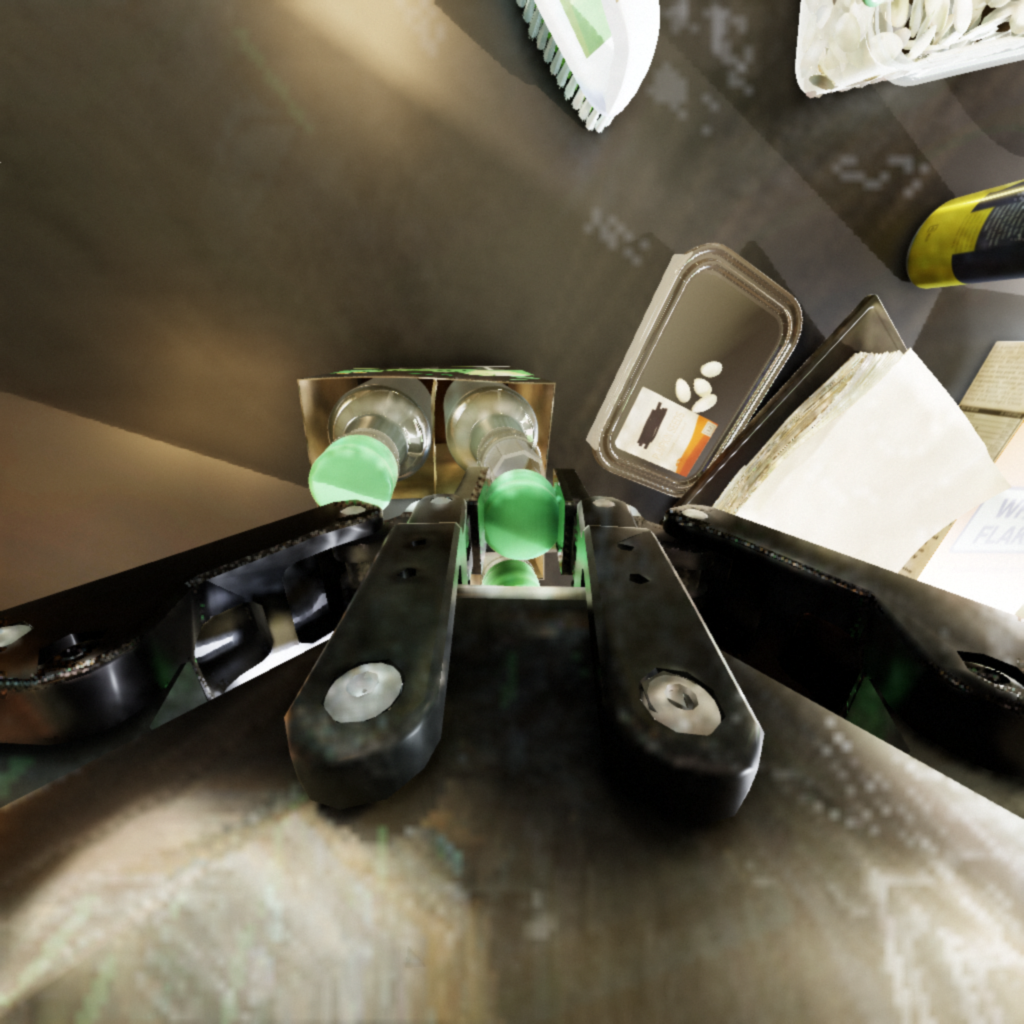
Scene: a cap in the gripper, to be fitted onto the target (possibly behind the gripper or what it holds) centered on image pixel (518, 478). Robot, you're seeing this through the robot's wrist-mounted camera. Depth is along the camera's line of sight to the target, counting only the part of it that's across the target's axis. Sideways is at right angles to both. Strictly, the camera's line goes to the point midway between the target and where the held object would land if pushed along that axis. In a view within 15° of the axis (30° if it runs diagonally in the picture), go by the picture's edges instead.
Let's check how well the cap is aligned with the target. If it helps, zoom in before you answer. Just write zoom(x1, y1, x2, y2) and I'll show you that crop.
zoom(440, 420, 590, 570)
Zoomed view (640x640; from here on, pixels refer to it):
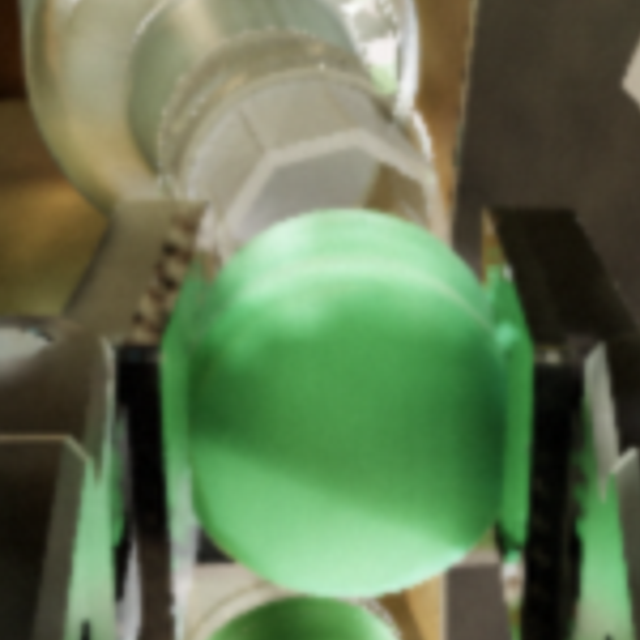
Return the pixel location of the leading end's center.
(344, 358)
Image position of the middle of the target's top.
(335, 248)
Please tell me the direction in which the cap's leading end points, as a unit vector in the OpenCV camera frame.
[0.01, -0.36, 0.93]
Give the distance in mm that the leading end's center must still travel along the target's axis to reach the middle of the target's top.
5 mm
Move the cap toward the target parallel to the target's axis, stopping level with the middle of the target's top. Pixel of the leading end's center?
(332, 333)
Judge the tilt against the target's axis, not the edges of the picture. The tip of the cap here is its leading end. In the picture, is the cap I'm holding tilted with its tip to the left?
No
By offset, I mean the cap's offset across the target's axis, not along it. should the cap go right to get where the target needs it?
yes
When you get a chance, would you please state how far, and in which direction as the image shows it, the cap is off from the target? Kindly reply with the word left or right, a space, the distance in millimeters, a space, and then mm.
left 4 mm
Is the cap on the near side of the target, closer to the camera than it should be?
No
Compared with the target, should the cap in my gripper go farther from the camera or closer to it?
It should go closer to the camera.
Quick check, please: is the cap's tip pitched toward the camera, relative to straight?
No
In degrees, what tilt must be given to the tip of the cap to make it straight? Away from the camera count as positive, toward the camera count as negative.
-9°
